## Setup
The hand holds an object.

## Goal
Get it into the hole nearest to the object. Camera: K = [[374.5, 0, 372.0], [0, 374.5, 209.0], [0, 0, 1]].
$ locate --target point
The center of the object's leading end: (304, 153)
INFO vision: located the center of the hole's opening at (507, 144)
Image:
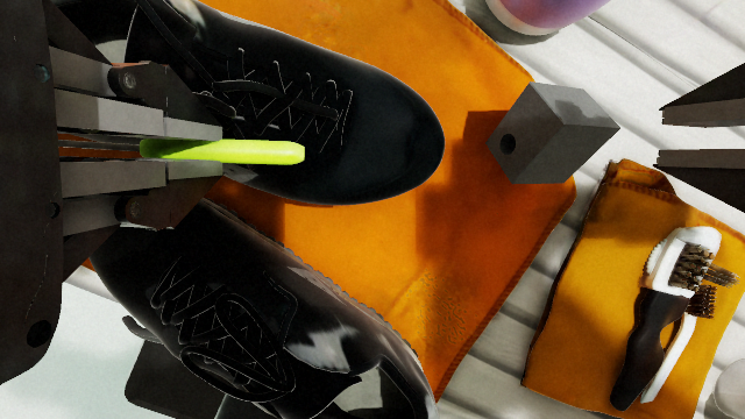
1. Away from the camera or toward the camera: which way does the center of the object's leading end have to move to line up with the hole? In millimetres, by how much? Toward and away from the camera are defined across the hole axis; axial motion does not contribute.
7.4 mm away

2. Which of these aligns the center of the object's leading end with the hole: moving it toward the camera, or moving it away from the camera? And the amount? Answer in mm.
7.4 mm away

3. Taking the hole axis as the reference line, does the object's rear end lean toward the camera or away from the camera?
Away

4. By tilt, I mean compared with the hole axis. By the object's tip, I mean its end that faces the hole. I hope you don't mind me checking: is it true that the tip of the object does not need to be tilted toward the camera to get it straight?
Yes
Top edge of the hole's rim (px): (508, 133)
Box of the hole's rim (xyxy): [499, 133, 515, 154]
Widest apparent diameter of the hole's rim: 21 px
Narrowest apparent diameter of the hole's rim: 16 px
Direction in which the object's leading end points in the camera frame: [0.98, 0.01, 0.18]
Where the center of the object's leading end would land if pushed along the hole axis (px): (515, 157)
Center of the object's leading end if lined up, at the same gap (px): (299, 135)
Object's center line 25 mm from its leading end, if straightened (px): (243, 152)
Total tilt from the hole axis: 15 degrees
